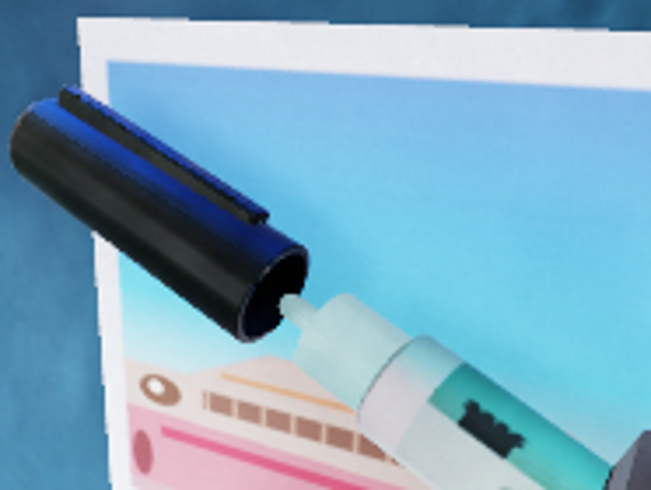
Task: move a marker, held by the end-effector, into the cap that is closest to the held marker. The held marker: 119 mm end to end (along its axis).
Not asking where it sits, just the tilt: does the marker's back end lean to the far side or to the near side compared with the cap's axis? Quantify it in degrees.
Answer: Near side, 2 deg
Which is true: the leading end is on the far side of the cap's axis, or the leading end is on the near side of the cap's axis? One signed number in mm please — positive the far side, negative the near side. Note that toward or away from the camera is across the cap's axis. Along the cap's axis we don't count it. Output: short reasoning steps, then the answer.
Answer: Leading end at [282, 299], cap at [275, 296]
Gap along the axis ≈ 1.1 mm
Pushed straight in, it lands at [276, 295]
Its miss has a component of 0.7 px to the far side
Scale that way ≈ 2.86 px/mm
Offset = 0.7 / 2.86 = 0.2 mm
So: 0.2
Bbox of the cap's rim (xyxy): [242, 253, 305, 338]
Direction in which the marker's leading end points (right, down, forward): [-0.77, -0.59, 0.25]
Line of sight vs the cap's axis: 67 deg
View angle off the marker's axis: 65 deg
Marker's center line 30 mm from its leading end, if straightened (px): [458, 419]
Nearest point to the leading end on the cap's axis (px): [280, 300]
